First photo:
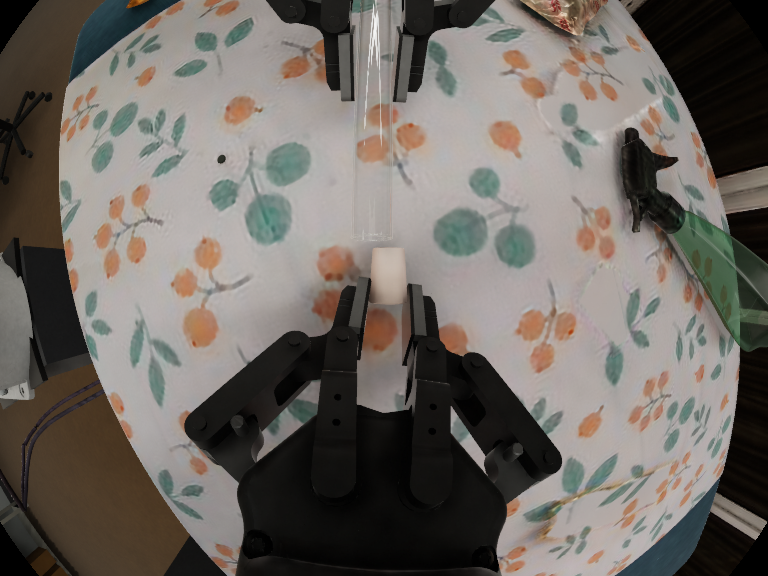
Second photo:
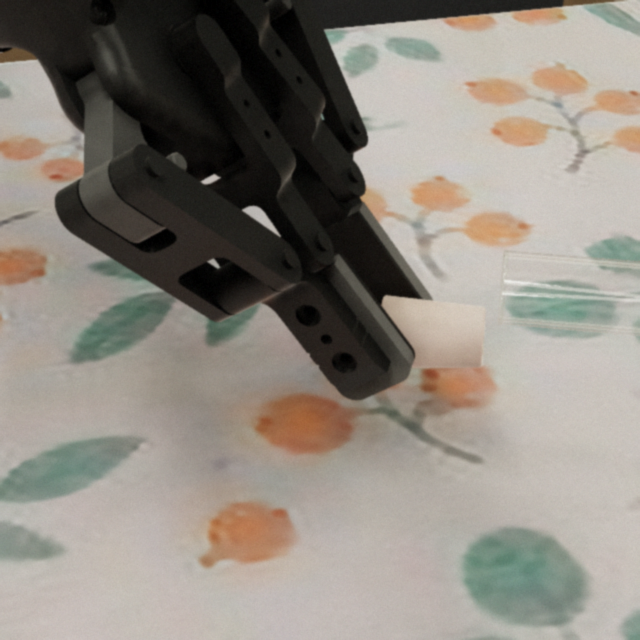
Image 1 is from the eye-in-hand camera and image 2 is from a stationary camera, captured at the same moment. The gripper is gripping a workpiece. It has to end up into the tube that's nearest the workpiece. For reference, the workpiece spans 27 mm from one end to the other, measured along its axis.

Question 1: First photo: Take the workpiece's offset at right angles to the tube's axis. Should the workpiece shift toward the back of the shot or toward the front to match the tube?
Toward the front

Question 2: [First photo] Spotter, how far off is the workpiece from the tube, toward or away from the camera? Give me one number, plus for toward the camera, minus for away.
-10.9 mm

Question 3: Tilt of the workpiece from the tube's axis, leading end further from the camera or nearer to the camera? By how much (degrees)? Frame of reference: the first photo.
nearer, 2°

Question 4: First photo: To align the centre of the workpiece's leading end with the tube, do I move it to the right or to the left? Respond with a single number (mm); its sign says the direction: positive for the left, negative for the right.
8.1

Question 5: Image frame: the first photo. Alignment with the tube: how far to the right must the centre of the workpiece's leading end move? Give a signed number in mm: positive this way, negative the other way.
-8.1
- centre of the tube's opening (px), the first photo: [371, 238]
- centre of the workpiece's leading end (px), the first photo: [388, 248]
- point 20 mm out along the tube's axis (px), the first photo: [371, 281]
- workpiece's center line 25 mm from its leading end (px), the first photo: [388, 298]
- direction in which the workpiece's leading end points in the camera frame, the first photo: [0.01, -1.00, -0.07]
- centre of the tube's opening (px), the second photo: [500, 287]
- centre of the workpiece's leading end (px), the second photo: [483, 337]
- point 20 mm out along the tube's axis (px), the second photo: [425, 280]
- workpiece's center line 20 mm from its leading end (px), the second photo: [408, 333]
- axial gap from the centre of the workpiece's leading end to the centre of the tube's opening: 3.3 mm
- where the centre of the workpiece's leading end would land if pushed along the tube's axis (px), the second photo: [496, 338]
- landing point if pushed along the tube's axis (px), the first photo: [388, 241]
